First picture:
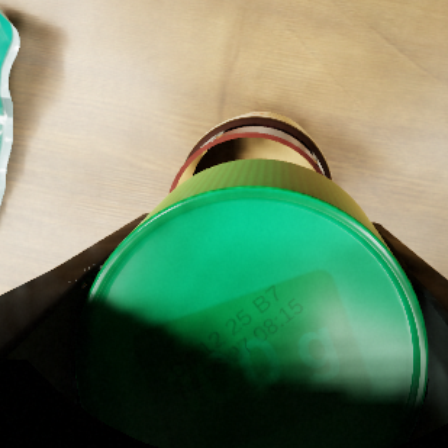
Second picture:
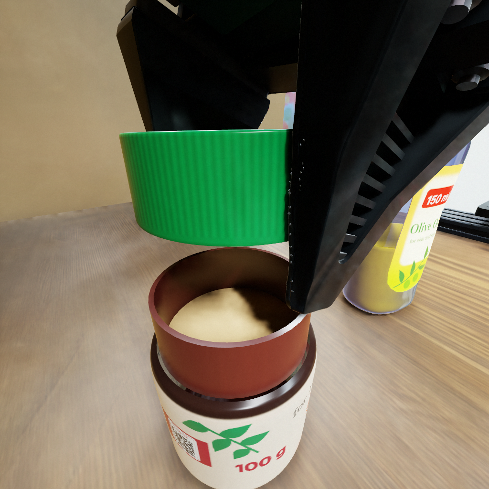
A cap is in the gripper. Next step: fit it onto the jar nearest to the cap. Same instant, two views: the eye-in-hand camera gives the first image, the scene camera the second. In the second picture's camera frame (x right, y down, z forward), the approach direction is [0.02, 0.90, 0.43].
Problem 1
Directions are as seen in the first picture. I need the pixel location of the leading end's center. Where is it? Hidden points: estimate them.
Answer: (258, 285)
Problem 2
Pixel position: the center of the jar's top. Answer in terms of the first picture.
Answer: (250, 216)
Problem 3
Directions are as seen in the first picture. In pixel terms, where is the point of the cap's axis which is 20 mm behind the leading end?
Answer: (253, 346)
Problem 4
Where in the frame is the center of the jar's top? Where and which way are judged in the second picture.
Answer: (232, 281)
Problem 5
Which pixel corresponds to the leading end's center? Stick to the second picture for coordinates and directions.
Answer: (238, 206)
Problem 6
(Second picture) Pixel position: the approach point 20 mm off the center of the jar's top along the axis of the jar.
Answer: (229, 232)
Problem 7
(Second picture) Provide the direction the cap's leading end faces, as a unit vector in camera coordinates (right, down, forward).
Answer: [0.02, 0.90, 0.43]
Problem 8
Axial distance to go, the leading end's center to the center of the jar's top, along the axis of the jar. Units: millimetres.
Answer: 26.5 mm
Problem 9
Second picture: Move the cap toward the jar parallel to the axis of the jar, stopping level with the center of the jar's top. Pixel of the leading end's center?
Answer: (239, 269)
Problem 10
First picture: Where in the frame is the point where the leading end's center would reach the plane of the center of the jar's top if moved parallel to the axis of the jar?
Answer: (263, 240)
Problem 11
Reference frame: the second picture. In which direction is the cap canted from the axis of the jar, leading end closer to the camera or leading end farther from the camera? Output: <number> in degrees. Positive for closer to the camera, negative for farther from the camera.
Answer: 1
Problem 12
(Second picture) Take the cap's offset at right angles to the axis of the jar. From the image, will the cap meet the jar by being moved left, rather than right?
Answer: Yes
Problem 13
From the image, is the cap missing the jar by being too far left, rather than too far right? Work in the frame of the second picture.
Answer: No
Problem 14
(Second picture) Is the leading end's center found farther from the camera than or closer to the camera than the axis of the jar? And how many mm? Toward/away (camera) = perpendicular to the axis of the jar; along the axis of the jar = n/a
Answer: farther, 8.8 mm
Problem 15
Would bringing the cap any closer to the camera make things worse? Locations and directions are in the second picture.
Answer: No
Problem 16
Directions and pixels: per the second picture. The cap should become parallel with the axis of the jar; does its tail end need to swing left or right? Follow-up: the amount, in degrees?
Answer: 0 degrees
